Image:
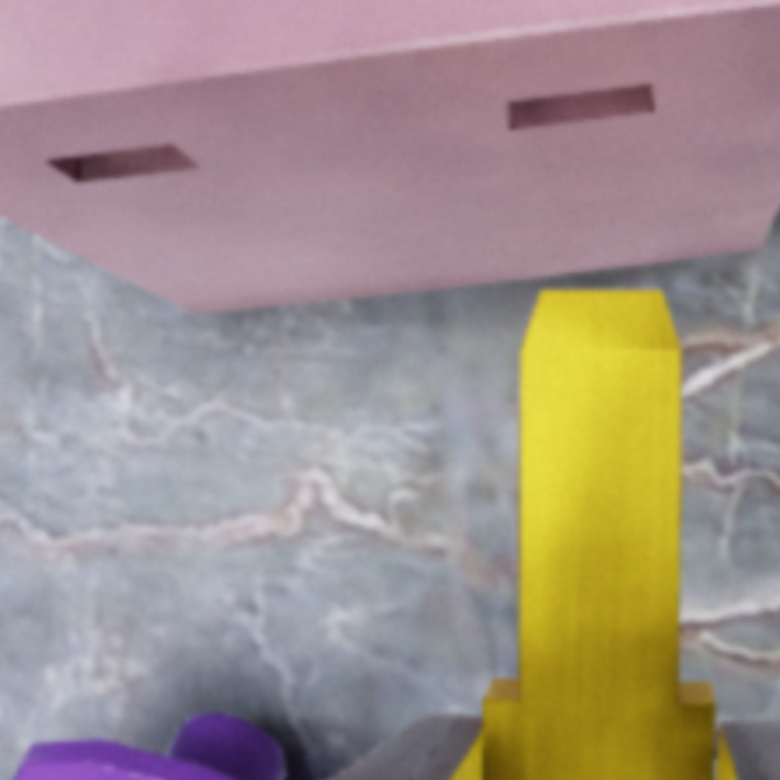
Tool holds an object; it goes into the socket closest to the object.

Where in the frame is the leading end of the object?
[602, 290]
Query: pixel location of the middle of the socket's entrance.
[579, 107]
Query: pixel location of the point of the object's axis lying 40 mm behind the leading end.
[599, 754]
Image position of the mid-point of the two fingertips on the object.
[597, 721]
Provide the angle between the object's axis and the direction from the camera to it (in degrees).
87°
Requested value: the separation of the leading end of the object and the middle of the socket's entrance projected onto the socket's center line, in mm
17.7 mm
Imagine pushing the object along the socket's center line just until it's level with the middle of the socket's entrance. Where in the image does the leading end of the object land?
[577, 92]
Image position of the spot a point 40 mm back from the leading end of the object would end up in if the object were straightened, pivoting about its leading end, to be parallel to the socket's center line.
[665, 767]
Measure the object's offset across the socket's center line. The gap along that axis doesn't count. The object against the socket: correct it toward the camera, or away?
away
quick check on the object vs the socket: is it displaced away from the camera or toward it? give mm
toward the camera, 3.9 mm
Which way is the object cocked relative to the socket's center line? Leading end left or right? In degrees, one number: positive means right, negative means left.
+8
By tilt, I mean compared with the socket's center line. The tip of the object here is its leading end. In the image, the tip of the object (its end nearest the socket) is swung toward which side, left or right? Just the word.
right
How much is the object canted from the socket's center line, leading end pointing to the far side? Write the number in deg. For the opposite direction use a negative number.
-8
